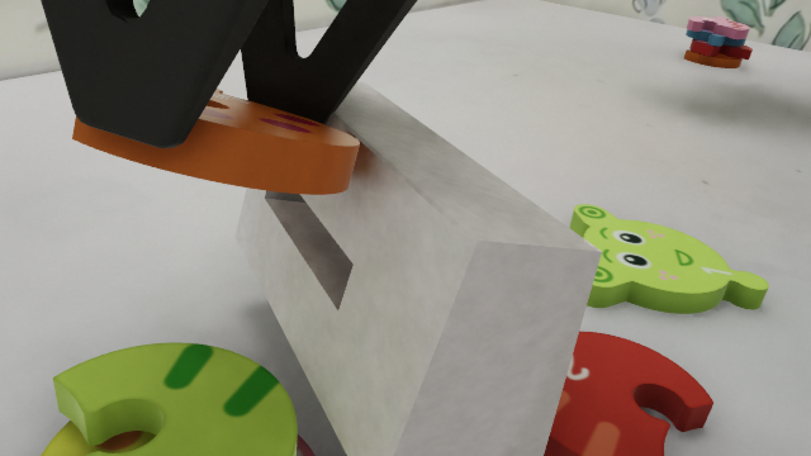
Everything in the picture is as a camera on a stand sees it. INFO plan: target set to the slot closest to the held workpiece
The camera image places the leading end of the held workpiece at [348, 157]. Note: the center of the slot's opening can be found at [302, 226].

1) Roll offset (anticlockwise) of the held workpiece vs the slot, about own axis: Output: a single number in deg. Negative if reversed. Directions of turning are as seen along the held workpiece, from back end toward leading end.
+9

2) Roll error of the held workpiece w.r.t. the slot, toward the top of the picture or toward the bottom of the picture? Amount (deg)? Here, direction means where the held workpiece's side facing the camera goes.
Up, 9 degrees

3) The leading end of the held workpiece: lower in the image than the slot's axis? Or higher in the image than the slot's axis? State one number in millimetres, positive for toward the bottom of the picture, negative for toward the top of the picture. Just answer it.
-14.7

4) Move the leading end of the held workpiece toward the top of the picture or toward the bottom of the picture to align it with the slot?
Down

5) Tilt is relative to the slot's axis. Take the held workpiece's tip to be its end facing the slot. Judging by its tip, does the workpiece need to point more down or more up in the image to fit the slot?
up

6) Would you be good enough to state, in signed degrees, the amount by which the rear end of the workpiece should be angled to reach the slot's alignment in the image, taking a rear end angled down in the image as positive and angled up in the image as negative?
+4°

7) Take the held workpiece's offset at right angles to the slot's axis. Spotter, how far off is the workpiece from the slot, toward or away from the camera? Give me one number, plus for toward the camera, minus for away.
+20.8 mm

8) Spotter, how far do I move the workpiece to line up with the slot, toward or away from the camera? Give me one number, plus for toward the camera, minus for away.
-20.8 mm

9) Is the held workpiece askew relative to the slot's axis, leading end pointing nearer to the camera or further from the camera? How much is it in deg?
Nearer, 7 degrees

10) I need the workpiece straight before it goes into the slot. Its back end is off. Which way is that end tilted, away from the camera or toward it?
Away from the camera.
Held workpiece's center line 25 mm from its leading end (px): [211, 127]
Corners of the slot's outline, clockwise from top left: [274, 160], [353, 264], [338, 311], [264, 198]
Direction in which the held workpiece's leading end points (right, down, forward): [0.89, 0.16, 0.43]
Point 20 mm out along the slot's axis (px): [208, 218]
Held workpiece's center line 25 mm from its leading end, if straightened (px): [213, 136]
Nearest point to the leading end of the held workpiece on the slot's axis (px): [296, 225]
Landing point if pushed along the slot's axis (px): [354, 158]
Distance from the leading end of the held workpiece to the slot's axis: 25.5 mm
